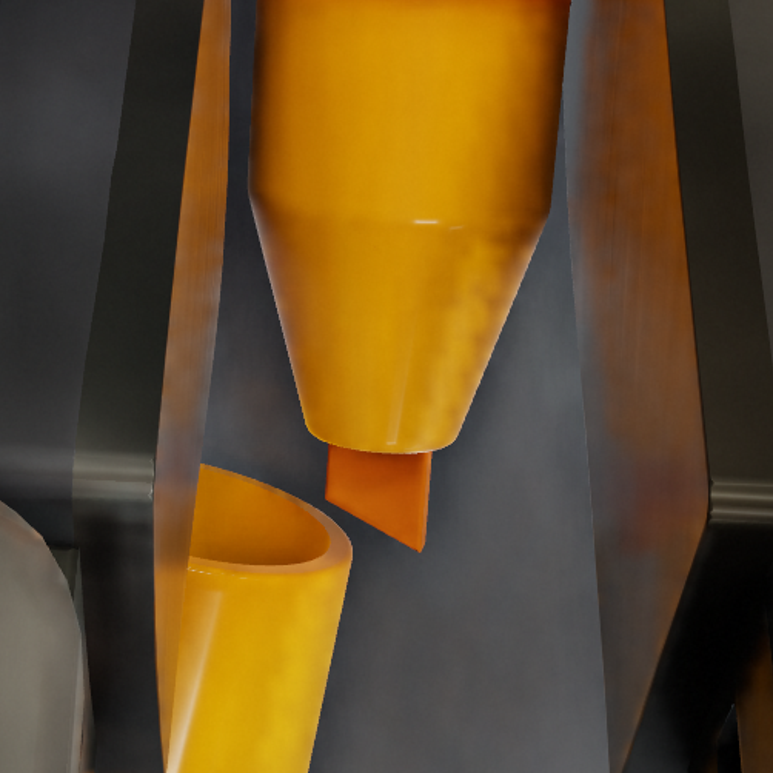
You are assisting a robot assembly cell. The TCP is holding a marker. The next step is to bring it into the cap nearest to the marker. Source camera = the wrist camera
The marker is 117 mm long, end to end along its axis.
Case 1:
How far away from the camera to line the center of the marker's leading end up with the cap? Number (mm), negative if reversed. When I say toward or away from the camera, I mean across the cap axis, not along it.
2.5

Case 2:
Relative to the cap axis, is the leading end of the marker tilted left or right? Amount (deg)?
10 degrees right

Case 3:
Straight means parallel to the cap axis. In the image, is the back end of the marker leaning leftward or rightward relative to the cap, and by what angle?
Leftward, 10°
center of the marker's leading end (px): [385, 543]
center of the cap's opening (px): [190, 508]
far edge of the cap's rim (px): [207, 469]
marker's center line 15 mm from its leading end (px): [409, 221]
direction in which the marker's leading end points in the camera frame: [-0.07, 1.00, 0.05]
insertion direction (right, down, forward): [-0.25, 0.97, 0.05]
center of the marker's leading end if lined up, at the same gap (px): [198, 478]
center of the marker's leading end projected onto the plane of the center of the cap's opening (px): [378, 573]
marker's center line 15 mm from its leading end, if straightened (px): [467, 231]
